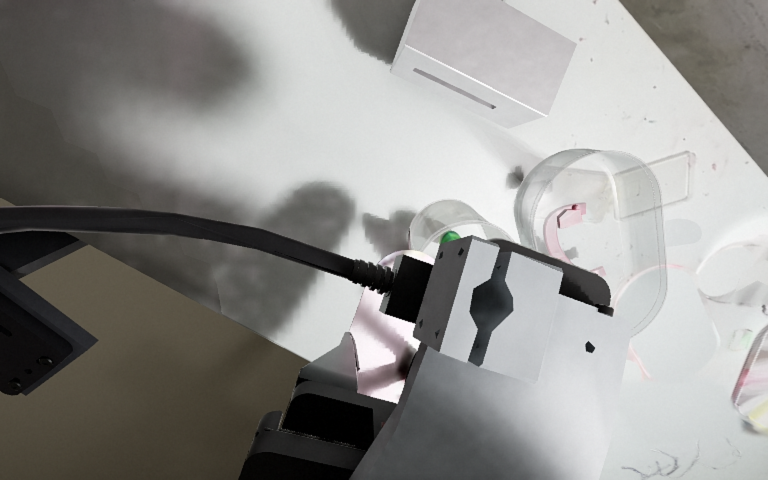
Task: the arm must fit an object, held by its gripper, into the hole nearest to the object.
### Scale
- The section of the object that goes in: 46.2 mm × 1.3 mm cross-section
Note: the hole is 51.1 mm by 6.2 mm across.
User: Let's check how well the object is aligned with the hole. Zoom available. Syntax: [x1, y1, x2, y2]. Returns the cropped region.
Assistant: [150, 0, 620, 470]
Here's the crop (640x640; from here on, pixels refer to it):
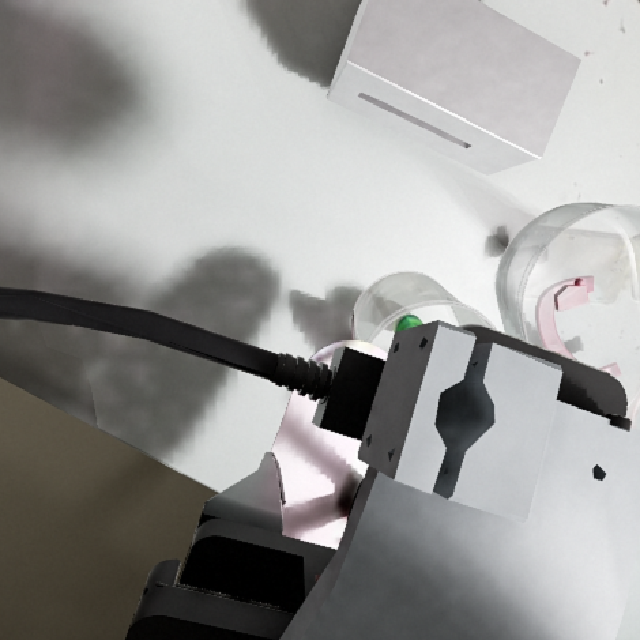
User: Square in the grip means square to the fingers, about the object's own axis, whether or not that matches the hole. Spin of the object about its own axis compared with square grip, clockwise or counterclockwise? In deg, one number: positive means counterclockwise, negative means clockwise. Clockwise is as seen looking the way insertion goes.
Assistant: -2
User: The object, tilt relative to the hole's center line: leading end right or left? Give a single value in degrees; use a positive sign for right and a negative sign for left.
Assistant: -1
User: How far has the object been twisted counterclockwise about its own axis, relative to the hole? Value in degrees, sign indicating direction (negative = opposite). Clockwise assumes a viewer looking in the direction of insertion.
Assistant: +1
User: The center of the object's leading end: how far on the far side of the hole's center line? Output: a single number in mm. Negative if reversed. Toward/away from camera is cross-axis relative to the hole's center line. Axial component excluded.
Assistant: +1.7
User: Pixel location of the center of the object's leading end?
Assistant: (369, 342)
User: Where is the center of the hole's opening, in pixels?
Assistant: (416, 121)
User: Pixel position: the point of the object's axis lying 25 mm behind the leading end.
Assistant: (349, 397)
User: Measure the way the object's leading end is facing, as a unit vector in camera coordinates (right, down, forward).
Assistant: [0.34, -0.94, -0.07]
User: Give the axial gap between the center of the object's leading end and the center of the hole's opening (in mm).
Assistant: 90.9
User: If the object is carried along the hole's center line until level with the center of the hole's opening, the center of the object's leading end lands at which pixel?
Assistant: (450, 134)
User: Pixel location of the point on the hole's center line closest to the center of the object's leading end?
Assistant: (336, 330)
